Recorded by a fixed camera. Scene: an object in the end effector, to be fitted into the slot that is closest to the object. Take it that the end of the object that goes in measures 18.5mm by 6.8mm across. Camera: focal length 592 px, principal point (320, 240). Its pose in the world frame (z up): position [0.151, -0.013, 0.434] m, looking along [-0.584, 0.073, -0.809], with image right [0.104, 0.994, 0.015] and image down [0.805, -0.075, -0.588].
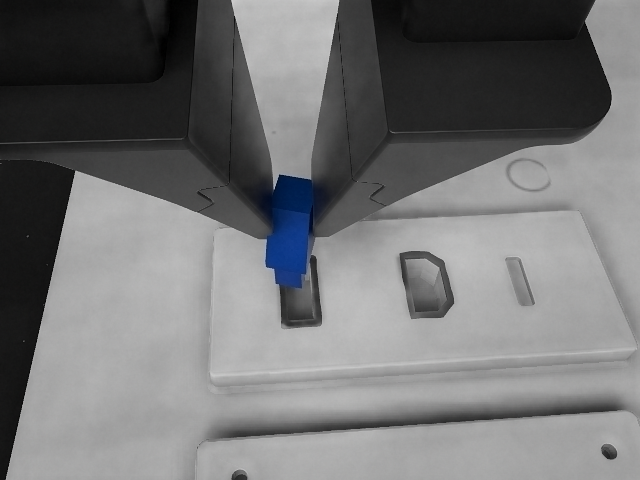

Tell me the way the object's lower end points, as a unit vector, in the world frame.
[-0.03, 0.01, -1.00]
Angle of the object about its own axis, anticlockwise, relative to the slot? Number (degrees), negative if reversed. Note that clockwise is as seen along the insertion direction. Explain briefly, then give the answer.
Across its lower end, its midline runs from (284, 253) to (309, 258)
Matched to the slot, that would run from (283, 256) to (309, 255)
So it's rolled about 16° clockwise
Answer: -16
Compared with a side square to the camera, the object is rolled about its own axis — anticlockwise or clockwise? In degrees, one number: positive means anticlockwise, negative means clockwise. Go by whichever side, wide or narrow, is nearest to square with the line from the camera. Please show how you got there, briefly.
Across its lower end, its midline runs from (284, 253) to (309, 258)
Square to the camera, that would run from (283, 256) to (309, 255)
So it's rolled about 15° clockwise
Answer: -15
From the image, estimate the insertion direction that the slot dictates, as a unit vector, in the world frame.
[0.00, 0.00, -1.00]
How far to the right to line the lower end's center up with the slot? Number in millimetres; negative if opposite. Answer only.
+0.5
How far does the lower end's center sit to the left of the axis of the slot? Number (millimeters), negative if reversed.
+0.5
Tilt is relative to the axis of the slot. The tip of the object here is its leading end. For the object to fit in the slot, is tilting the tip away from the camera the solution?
No
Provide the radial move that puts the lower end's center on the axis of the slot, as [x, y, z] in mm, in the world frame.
[-0.5, 0.6, 0.0]
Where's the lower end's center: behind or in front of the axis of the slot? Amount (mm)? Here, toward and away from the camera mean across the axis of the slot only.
0.5 mm in front
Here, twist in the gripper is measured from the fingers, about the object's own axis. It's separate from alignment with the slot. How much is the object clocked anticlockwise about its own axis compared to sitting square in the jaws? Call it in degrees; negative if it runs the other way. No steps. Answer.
-14
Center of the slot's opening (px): (299, 290)
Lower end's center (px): (296, 256)
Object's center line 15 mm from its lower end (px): (295, 222)
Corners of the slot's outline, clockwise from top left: (285, 262), (310, 261), (314, 319), (287, 320)
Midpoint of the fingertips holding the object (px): (289, 225)
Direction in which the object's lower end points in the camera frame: [-0.01, 0.56, 0.83]
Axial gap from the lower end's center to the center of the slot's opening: 18.0 mm
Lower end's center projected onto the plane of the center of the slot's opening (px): (297, 291)
